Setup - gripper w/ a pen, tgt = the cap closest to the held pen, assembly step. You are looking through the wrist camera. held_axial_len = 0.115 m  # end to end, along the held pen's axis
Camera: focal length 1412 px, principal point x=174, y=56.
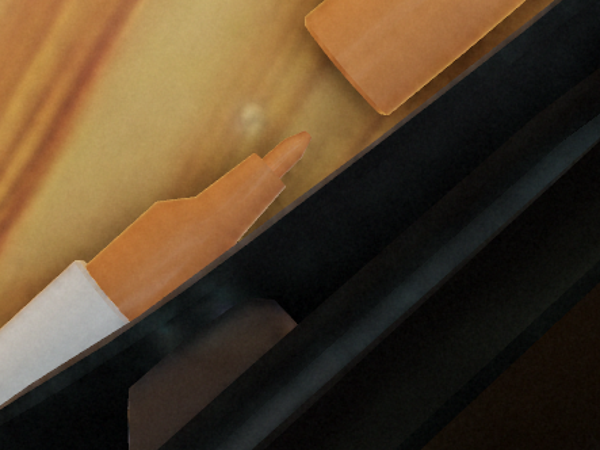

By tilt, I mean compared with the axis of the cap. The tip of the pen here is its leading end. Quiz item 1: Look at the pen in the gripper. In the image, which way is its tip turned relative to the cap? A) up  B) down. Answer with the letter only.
A

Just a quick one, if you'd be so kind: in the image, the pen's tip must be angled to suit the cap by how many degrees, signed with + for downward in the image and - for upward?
+3°

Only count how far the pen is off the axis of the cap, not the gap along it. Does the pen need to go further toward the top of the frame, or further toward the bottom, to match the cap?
Further toward the top

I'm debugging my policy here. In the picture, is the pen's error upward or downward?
Downward

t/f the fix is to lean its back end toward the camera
false

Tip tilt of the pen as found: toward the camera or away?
As found, the tip is tilted 12° away from the camera.
